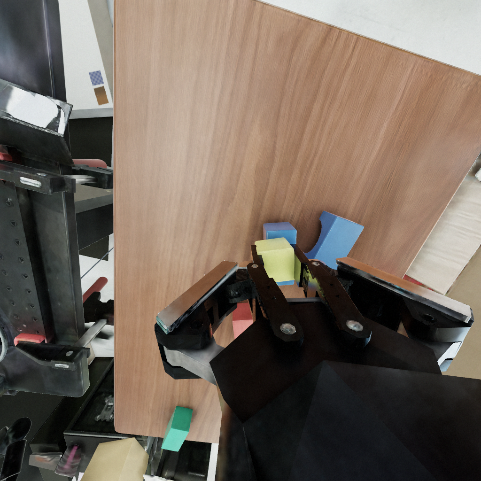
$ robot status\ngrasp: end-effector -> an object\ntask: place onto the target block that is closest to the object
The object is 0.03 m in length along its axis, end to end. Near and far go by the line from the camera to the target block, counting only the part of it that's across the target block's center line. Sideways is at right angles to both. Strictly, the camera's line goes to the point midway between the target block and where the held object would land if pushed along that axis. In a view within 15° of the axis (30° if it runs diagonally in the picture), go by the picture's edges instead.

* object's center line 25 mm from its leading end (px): [276, 263]

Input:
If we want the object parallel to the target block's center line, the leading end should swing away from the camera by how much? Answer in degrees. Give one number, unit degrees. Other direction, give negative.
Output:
-3
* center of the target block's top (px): [281, 259]
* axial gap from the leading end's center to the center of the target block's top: 1.0 mm
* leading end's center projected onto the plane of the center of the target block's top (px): [271, 252]
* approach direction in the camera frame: [-0.01, -0.35, 0.94]
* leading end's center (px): [271, 253]
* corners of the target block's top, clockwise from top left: [266, 231], [297, 229], [294, 285], [266, 286]
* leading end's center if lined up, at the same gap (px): [281, 260]

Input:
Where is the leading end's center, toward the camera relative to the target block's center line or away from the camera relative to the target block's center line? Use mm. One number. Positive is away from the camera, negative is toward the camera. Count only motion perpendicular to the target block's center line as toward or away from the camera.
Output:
-11.5

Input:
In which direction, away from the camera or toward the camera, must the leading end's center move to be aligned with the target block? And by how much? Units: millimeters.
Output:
away, 11.5 mm

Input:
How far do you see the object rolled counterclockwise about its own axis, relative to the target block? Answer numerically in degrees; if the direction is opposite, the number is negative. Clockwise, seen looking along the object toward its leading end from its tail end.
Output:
5

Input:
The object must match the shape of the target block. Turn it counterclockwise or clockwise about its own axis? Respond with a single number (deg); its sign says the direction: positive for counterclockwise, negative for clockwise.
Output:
-5

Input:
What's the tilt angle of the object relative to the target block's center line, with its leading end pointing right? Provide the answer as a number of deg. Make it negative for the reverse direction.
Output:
-1

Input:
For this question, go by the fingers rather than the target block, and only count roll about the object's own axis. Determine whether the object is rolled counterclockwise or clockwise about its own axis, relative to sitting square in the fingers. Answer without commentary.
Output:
counterclockwise
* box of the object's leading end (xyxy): [254, 236, 287, 268]
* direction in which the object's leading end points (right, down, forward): [-0.01, -0.30, 0.95]
